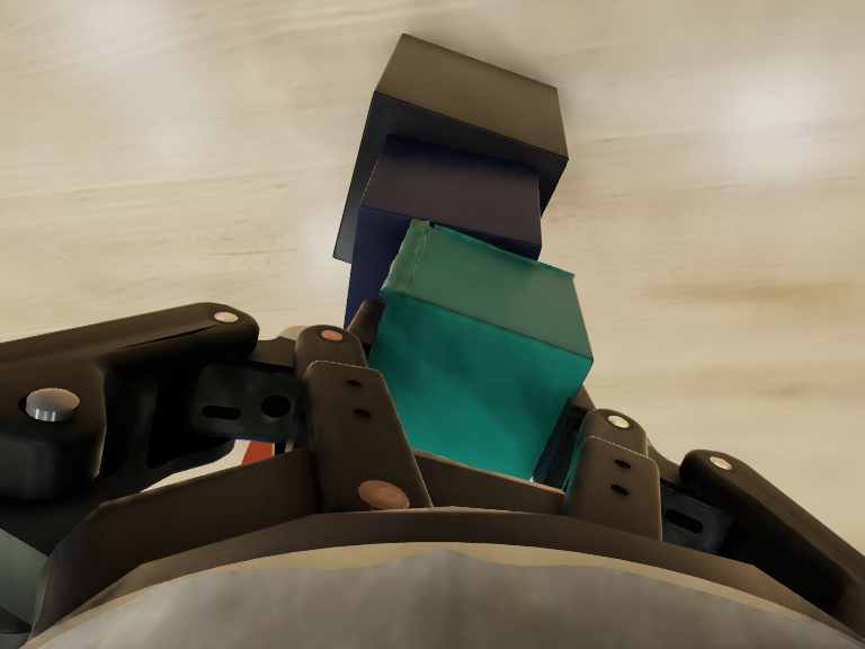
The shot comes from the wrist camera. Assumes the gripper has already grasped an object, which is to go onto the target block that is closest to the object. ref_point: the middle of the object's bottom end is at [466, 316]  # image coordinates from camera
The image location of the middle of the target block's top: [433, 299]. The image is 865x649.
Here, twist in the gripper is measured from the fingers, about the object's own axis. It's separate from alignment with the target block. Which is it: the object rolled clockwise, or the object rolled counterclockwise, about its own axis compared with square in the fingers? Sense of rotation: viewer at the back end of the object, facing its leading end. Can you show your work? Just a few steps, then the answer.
Across its leading end, its midline runs from [389, 289] to [541, 342]
Square in the fingers, that would run from [388, 292] to [543, 339]
So it's rolled about 3° clockwise
Final answer: clockwise
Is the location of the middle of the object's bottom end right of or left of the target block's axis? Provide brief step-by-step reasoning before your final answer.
Leading end at [466, 316], target block at [433, 299]
Gap along the axis ≈ 5.3 mm
Pushed straight on, it lands at [467, 304]
Its miss has a component of 33.7 px right
Scale that way ≈ 3.5 px/mm
Offset = 33.7 / 3.5 = 9.6 mm
Final answer: right
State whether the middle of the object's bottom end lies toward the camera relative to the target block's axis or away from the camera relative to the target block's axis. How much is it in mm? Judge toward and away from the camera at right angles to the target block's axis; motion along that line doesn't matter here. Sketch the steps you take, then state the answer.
Leading end at [466, 316], target block at [433, 299]
Gap along the axis ≈ 5.3 mm
Pushed straight on, it lands at [467, 304]
Its miss has a component of 0.5 px away from the camera
Scale that way ≈ 2.8 px/mm
Offset = 0.5 / 2.8 = 0.2 mm
Final answer: 0.2 mm away
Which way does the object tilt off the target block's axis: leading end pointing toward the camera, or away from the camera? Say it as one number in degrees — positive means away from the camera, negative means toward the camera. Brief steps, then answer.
If it were straight, the object would be seen about 38° from end-on
It's seen about 26° from end-on
Its back end leans 38 - 26 = 12° toward the camera, so its leading end points away from the camera
Final answer: 12
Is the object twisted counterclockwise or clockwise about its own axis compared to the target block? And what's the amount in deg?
7 degrees clockwise
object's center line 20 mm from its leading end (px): [462, 351]
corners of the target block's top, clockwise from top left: [357, 205], [544, 246], [497, 378], [339, 345]
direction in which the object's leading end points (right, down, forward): [0.09, -0.45, 0.89]
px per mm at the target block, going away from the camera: 2.8
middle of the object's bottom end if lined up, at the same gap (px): [431, 311]
